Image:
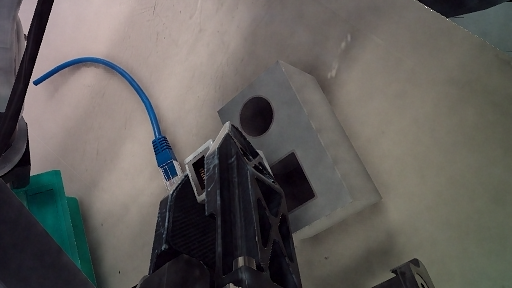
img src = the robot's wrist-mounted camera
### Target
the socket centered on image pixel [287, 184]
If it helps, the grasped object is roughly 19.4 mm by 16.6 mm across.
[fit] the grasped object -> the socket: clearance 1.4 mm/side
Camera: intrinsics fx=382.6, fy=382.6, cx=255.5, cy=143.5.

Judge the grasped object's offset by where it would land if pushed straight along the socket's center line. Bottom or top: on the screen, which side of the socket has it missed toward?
top
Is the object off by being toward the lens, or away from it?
Away from the lens, 13.4 mm.
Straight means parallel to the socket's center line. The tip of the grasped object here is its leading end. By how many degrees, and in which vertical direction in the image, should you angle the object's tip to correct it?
4° up
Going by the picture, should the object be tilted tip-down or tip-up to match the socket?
tip-up
